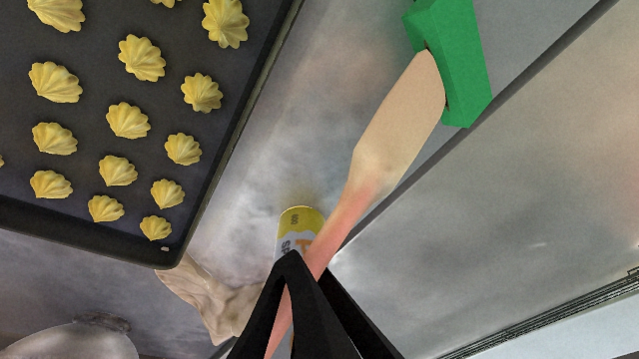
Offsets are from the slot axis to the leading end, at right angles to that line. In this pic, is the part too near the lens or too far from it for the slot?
Too near

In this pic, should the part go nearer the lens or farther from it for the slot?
Farther

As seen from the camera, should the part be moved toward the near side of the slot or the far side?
far

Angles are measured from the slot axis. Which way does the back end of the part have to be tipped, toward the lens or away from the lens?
Away from the lens

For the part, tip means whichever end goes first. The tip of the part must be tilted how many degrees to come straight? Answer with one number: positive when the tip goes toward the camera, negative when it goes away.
+7.1°

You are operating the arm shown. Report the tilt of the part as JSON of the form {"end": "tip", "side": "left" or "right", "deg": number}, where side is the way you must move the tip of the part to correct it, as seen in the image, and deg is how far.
{"end": "tip", "side": "right", "deg": 6.6}

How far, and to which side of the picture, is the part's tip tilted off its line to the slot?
6.6° to the left

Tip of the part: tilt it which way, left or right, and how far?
6.6° to the right
